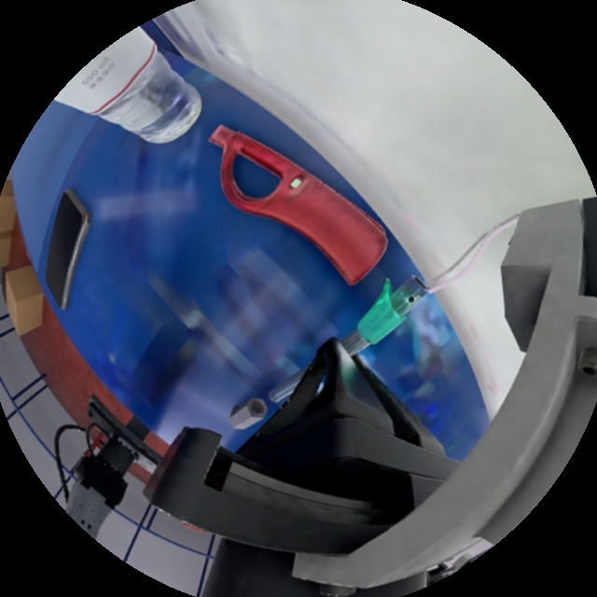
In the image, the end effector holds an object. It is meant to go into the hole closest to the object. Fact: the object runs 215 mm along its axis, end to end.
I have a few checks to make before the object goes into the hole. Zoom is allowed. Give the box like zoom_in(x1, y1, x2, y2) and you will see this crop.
zoom_in(230, 330, 330, 430)
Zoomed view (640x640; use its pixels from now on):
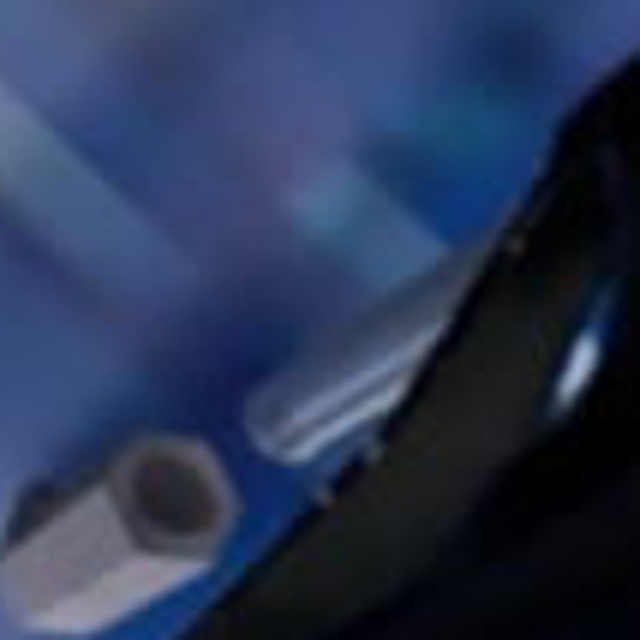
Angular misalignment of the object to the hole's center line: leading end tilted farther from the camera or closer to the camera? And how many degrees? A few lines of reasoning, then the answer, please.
If it were straight, the object would be seen about 36° from end-on
It's seen about 34° from end-on
Its back end leans 36 - 34 = 2° closer to the camera, so its leading end points farther from the camera
=> 2° farther
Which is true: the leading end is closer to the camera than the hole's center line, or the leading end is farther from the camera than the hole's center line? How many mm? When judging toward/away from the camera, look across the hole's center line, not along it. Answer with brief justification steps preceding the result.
Leading end at (275, 428), hole at (174, 496)
Gap along the axis ≈ 21.3 mm
Pushed straight in, it lands at (199, 482)
Its miss has a component of 28.7 px farther from the camera
Scale that way ≈ 6.28 px/mm
Offset = 28.7 / 6.28 = 4.6 mm
=> 4.6 mm farther
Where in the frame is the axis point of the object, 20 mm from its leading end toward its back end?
(360, 373)
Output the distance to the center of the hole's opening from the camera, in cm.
19.0 cm
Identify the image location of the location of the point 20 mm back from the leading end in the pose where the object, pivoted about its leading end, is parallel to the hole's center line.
(360, 366)
